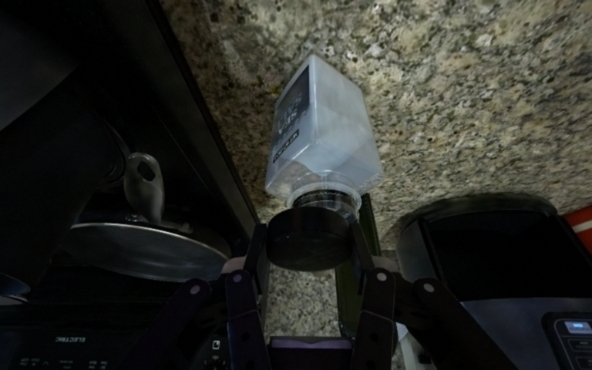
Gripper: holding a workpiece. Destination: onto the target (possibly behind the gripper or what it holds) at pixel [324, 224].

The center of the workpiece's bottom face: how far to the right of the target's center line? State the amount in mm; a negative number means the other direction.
-12
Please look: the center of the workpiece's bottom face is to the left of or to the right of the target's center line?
Left
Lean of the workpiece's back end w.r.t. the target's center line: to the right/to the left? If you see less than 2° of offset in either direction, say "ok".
ok
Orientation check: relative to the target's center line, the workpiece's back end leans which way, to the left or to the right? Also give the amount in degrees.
1° right
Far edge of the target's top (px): [324, 239]
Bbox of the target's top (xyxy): [290, 206, 359, 239]
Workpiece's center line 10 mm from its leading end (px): [308, 242]
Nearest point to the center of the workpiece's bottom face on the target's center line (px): [325, 233]
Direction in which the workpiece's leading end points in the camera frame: [0.02, -0.76, 0.65]
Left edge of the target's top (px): [290, 225]
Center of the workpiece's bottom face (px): [308, 229]
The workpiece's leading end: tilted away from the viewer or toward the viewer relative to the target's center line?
Away
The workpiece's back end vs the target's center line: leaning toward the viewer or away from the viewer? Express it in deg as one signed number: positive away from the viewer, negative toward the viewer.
-4
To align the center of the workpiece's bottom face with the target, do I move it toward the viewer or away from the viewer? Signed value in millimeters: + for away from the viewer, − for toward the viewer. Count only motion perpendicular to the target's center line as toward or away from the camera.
7
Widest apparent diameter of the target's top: 69 px
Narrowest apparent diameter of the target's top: 32 px
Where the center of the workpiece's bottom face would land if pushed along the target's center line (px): [308, 220]
